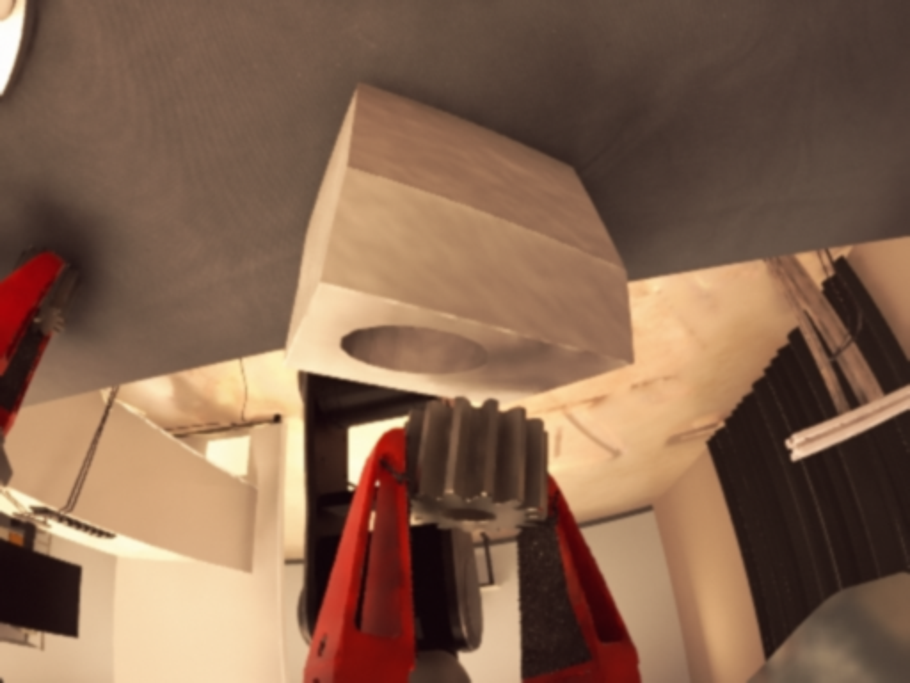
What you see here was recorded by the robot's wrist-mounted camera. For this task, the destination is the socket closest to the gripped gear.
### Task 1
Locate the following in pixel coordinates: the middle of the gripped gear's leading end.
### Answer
(476, 431)

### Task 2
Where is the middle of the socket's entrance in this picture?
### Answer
(414, 353)

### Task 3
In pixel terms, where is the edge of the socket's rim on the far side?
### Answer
(417, 373)

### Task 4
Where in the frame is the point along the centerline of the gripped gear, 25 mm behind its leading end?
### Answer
(468, 514)

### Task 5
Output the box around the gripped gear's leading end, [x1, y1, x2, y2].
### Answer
[404, 395, 548, 458]

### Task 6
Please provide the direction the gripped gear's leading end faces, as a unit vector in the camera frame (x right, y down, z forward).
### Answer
[0.10, -0.80, 0.59]

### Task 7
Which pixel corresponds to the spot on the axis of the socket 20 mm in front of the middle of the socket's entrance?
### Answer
(407, 422)

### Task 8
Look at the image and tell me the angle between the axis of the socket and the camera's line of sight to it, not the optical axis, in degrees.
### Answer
72 degrees

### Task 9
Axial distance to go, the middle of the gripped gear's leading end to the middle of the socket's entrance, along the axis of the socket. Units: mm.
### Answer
20 mm

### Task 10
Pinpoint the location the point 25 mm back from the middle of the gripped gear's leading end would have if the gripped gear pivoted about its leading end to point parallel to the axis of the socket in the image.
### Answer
(471, 517)

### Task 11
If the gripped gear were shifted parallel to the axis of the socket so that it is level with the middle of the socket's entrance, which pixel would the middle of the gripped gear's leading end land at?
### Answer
(479, 366)

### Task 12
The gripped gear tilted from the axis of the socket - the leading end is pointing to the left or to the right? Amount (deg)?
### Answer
right, 3 degrees

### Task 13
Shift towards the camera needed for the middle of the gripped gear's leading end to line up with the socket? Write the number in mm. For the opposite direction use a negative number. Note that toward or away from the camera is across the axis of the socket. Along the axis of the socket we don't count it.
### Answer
8

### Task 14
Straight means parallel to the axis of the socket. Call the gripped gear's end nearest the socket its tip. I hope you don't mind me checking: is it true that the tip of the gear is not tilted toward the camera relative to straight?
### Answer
Yes

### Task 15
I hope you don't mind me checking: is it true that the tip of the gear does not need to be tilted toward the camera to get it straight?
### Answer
No

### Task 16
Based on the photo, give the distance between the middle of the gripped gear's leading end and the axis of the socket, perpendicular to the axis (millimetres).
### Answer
21 mm
